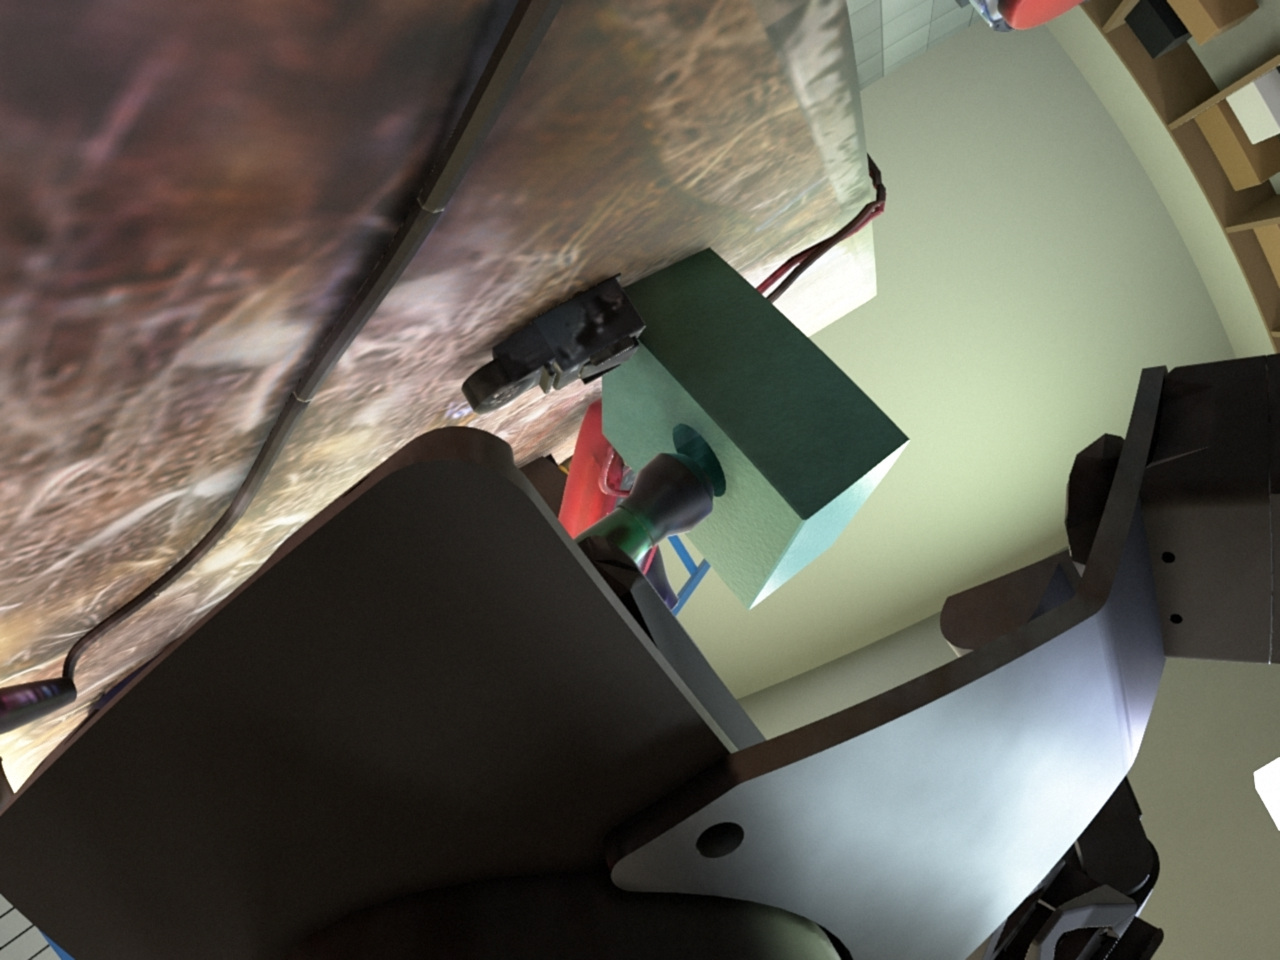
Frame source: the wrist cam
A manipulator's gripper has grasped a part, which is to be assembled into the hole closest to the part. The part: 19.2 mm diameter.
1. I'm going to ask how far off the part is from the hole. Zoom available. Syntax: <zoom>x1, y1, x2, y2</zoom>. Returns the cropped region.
<zoom>590, 400, 810, 620</zoom>
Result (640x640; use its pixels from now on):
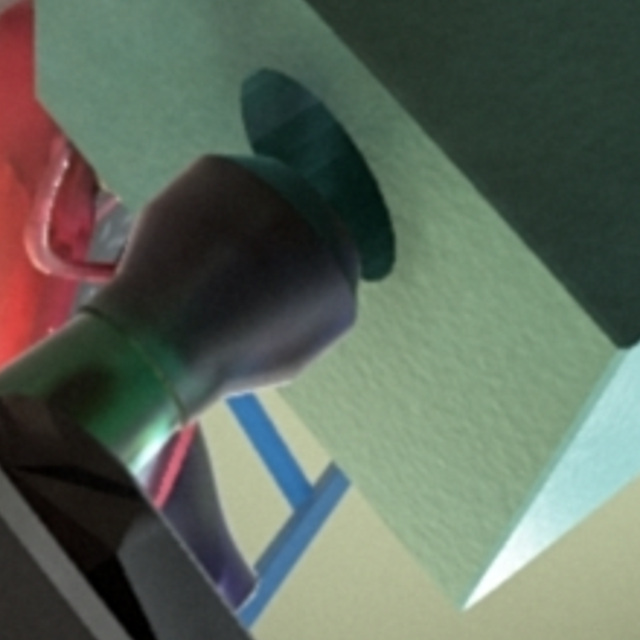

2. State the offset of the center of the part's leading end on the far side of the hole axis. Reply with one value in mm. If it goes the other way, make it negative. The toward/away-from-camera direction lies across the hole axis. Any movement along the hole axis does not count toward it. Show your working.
Leading end at (302, 220), hole at (316, 176)
Gap along the axis ≈ 3.3 mm
Pushed straight in, it lands at (333, 200)
Its miss has a component of 1.4 px to the near side
Scale that way ≈ 4.64 px/mm
Offset = 1.4 / 4.64 = 0.3 mm
Answer: -0.3

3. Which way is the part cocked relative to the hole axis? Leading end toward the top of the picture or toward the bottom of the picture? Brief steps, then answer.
Leading end at (302, 220)
20 mm back along its center line: (127, 372)
If it were straight, that would be at (108, 346)
The difference has a component of 32.2 px toward the bottom of the picture
At about 12.48 px/mm, that's 32.2 / 12.48 = 2.6 mm
Its tail end leans asin(2.6 / 20) = 7° that way, so its leading end points toward the top of the picture
Answer: Up

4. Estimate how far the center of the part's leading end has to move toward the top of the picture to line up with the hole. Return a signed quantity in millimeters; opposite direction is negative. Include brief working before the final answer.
Leading end at (302, 220), hole at (316, 176)
Gap along the axis ≈ 3.3 mm
Pushed straight in, it lands at (333, 200)
Its miss has a component of 29.3 px toward the bottom of the picture
Scale that way ≈ 11.9 px/mm
Offset = 29.3 / 11.9 = 2.5 mm
Answer: 2.5

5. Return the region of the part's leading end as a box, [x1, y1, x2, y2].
[236, 143, 371, 293]

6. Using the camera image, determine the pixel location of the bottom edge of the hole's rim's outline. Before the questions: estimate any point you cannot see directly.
(383, 280)

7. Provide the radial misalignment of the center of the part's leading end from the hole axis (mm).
2.5
